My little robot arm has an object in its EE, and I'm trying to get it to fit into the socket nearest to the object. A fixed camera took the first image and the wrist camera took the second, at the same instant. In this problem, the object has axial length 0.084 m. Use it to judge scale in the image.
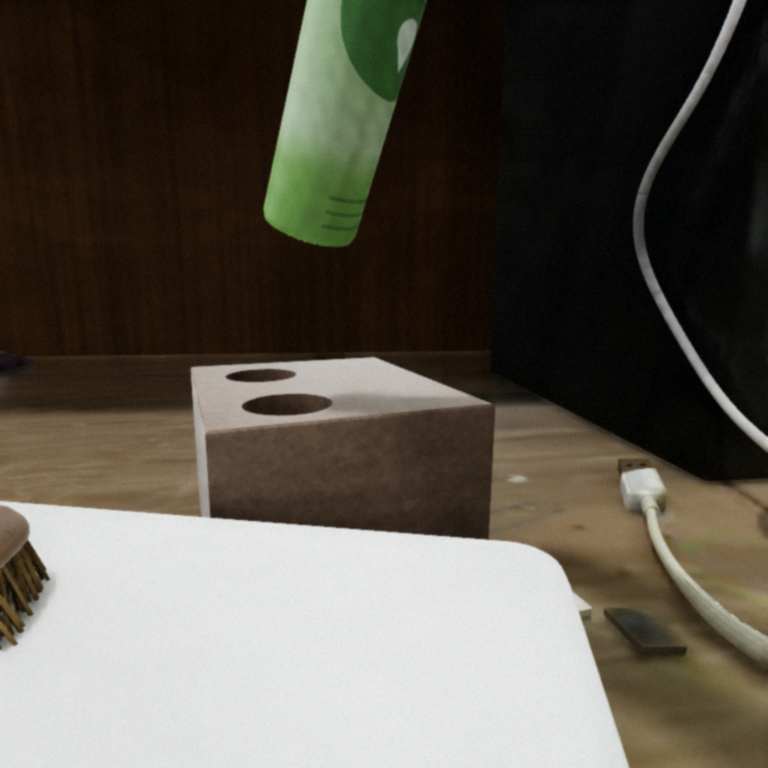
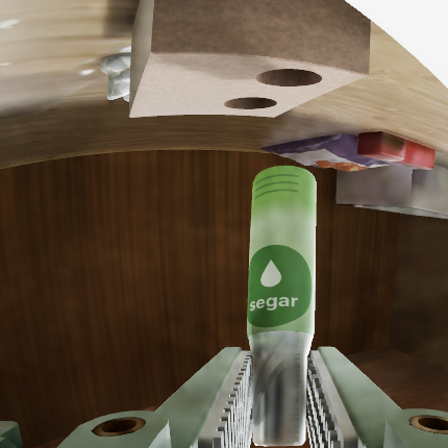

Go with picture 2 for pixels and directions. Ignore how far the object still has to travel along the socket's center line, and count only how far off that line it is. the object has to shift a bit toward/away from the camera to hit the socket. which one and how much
away, 8.8 mm
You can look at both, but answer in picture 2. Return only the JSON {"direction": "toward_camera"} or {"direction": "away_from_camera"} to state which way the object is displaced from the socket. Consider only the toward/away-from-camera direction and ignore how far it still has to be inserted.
{"direction": "toward_camera"}
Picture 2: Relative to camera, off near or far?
Near
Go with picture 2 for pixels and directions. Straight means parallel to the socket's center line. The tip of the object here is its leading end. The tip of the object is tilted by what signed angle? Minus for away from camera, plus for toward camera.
-26.5°
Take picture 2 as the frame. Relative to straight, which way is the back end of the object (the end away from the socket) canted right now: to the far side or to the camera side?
Camera side
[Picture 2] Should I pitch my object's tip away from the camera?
No.
